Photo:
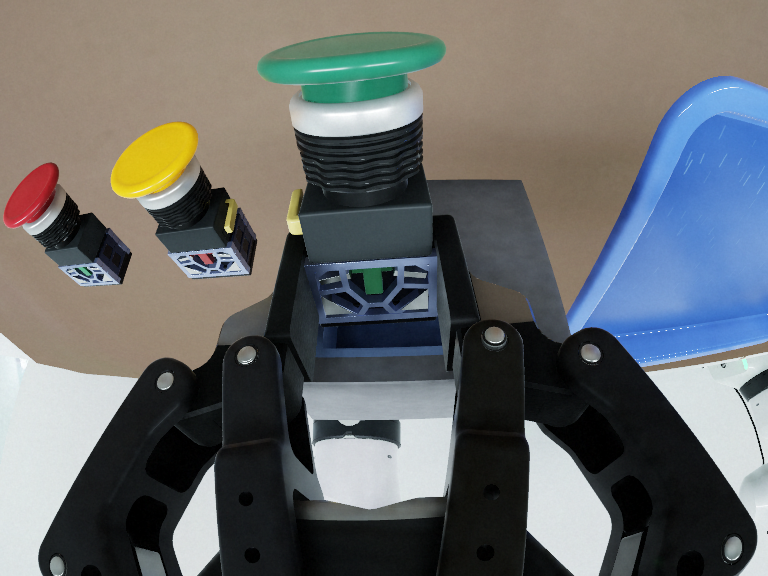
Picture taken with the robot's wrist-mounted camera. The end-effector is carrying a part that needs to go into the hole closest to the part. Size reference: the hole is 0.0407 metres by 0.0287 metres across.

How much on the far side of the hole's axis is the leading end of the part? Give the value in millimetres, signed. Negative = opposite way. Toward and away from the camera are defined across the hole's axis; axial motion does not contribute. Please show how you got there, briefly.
Leading end at (377, 299), hole at (386, 308)
Gap along the axis ≈ 5.4 mm
Pushed straight in, it lands at (379, 308)
Its miss has a component of 0.8 px further from the camera
Scale that way ≈ 2.58 px/mm
Offset = 0.8 / 2.58 = 0.3 mm
=> 0.3

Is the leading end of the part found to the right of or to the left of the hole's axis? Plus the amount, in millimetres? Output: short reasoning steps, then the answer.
Leading end at (377, 299), hole at (386, 308)
Gap along the axis ≈ 5.4 mm
Pushed straight in, it lands at (379, 308)
Its miss has a component of 7.5 px to the left
Scale that way ≈ 3.04 px/mm
Offset = 7.5 / 3.04 = 2.5 mm
=> 2.5 mm left

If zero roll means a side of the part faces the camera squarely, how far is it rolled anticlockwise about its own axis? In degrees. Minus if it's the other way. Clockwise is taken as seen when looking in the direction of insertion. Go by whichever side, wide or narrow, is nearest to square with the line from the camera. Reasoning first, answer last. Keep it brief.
Across its leading end, its midline runs from (323, 302) to (432, 295)
Square to the camera, that would run from (323, 305) to (432, 293)
So it's rolled about 4° clockwise
=> -4

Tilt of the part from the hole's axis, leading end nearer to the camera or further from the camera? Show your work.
If it were straight, the part would be seen about 33° from end-on
It's seen about 44° from end-on
Its rear end leans 44 - 33 = 11° further from the camera, so its leading end points nearer to the camera
=> nearer

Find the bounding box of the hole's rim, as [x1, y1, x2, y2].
[322, 271, 452, 348]

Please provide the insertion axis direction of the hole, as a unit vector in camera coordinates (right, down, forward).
[0.06, 0.57, 0.82]

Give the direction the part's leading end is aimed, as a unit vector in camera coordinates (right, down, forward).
[0.07, 0.71, 0.70]

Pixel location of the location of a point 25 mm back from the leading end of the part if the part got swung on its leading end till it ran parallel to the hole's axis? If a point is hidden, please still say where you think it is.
(371, 247)
